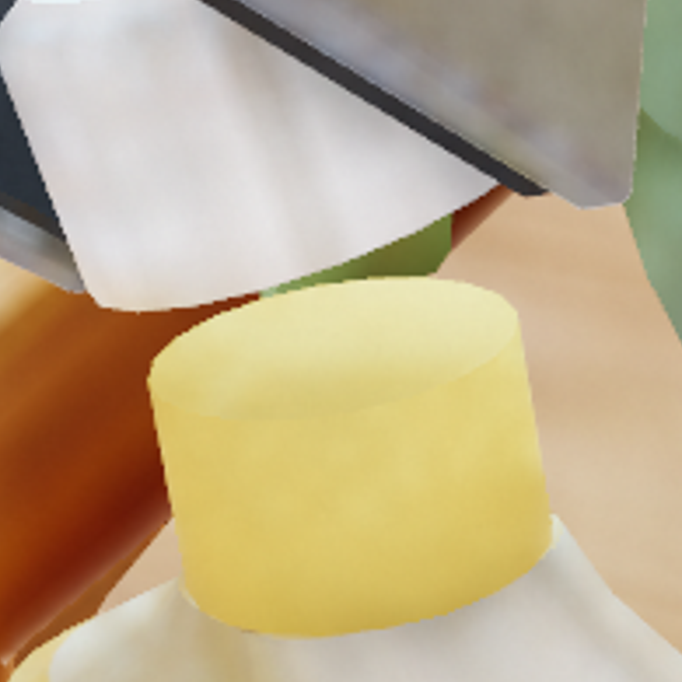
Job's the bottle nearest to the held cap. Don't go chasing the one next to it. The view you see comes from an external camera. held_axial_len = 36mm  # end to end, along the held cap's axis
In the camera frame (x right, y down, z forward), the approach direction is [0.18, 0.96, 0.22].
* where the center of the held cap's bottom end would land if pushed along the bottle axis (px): (360, 433)
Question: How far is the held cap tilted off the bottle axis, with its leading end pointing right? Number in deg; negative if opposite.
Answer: 11
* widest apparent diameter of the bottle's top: 368 px
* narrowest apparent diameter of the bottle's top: 128 px
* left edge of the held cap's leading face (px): (87, 289)
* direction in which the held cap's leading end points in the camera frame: [0.36, 0.92, 0.15]
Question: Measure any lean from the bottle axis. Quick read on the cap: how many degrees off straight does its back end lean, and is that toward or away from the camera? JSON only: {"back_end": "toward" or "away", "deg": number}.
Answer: {"back_end": "away", "deg": 4}
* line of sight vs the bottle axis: 70°
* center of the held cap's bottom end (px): (319, 203)
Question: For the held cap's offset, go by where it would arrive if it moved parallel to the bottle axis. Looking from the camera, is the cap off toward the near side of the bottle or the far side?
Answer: Near side
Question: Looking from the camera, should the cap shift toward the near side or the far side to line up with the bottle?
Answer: Far side
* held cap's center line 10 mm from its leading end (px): (263, 57)
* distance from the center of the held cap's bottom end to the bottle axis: 17 mm
